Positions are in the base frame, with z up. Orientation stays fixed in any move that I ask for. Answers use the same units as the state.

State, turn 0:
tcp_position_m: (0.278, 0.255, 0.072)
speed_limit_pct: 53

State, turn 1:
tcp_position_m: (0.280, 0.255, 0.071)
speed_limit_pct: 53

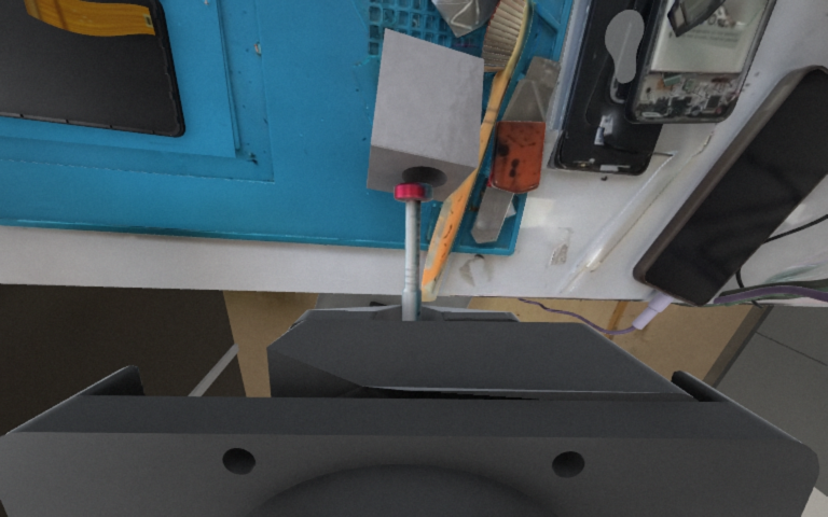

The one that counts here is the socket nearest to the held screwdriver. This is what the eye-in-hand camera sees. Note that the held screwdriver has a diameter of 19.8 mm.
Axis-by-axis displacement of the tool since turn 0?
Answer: (0.002, 0.000, -0.001)
